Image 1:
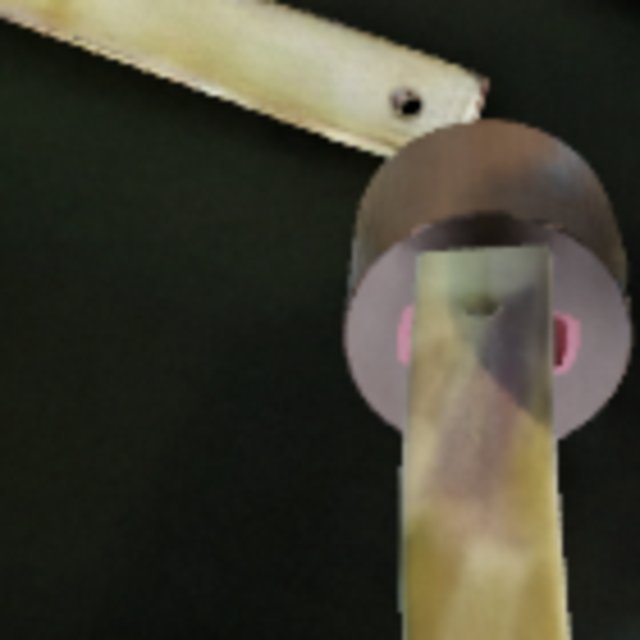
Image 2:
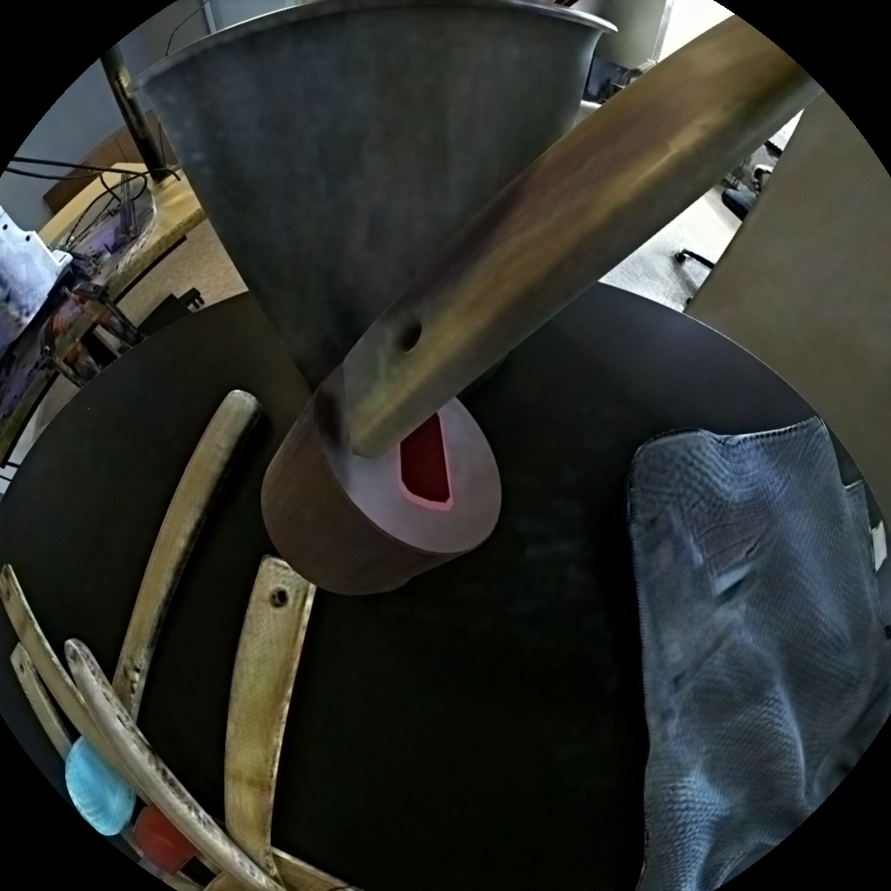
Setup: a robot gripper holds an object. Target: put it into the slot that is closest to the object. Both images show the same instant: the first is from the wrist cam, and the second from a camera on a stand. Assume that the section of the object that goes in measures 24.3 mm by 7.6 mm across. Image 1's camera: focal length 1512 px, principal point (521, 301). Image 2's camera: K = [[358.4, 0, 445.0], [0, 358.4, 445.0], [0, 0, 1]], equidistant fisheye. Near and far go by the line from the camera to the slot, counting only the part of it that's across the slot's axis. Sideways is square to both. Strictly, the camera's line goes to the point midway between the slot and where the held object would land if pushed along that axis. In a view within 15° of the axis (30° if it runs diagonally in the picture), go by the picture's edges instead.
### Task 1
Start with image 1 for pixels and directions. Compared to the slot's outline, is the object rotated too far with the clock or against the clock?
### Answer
against
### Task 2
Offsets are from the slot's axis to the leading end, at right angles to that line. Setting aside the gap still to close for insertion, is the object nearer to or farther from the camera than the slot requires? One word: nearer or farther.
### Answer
nearer
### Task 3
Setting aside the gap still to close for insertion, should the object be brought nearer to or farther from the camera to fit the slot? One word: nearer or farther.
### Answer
farther
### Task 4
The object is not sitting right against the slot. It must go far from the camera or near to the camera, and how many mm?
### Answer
Far from the camera, by 20.2 mm.
